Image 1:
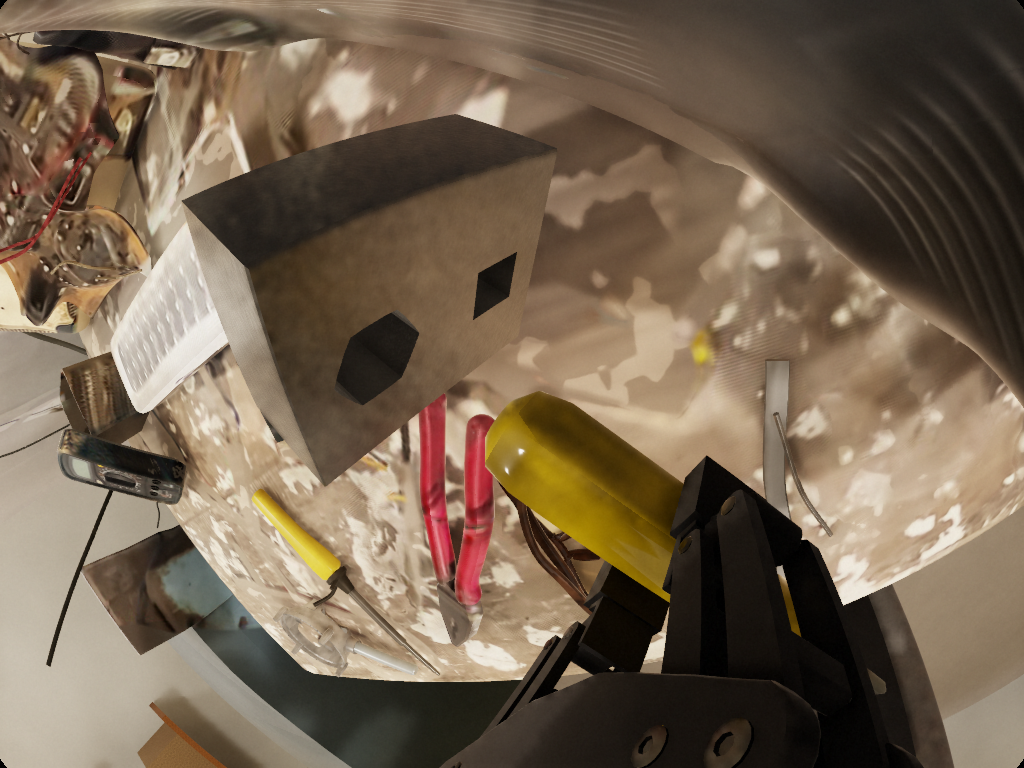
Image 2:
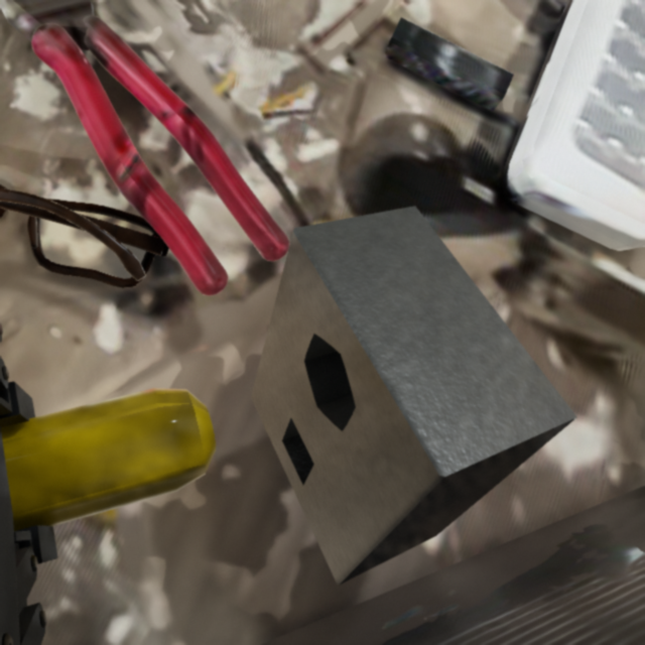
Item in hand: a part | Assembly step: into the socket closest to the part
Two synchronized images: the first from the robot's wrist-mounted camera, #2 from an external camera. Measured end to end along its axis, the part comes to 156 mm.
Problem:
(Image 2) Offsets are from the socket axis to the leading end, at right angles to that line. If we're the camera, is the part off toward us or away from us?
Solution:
away from us

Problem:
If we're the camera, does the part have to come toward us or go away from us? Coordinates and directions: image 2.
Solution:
toward us

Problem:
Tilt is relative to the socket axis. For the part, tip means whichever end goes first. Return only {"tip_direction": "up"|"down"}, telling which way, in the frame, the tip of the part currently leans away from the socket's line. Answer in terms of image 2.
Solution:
{"tip_direction": "down"}

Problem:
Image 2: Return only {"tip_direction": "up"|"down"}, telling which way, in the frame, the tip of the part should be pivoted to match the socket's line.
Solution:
{"tip_direction": "up"}

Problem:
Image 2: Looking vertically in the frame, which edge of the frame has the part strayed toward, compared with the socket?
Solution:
The bottom edge

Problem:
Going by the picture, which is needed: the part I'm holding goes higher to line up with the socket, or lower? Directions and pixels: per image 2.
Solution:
higher

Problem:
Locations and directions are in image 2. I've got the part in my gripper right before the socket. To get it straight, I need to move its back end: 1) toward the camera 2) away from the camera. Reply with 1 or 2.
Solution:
1

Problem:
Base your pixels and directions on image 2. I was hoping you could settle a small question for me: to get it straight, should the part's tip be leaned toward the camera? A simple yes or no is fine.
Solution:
No
